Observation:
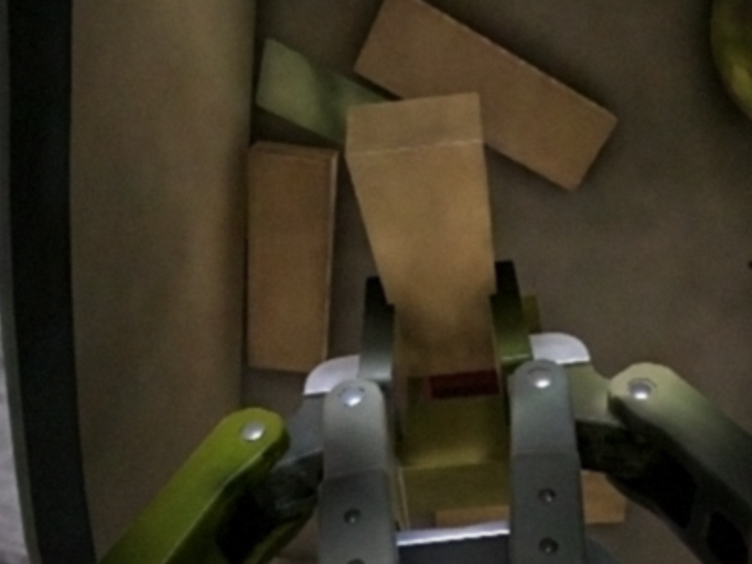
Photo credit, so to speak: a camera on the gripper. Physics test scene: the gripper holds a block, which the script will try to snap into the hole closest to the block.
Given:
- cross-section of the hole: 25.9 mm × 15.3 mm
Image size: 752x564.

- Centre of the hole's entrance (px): [471, 370]
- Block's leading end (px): [454, 351]
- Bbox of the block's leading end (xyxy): [408, 325, 503, 378]
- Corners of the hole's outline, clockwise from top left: [422, 349], [516, 341], [522, 391], [424, 399]
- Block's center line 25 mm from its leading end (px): [444, 293]
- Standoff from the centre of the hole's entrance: 1.9 mm
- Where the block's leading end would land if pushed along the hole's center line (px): [455, 354]
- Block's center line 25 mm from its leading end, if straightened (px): [448, 303]
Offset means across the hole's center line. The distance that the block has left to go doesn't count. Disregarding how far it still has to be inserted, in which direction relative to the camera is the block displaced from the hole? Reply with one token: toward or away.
away
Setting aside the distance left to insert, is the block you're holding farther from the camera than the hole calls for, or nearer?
Farther
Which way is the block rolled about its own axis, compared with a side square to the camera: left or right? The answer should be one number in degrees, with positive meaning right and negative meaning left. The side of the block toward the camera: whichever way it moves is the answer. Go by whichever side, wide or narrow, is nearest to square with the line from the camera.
-6
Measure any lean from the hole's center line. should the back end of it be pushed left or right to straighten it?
right
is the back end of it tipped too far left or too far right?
left
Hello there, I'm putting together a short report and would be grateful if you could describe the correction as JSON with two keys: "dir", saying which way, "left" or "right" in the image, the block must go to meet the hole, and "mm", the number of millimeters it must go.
{"dir": "right", "mm": 3.9}
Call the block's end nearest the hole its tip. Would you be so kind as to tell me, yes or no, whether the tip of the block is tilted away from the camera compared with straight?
No
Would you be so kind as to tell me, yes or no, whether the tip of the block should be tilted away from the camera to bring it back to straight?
Yes
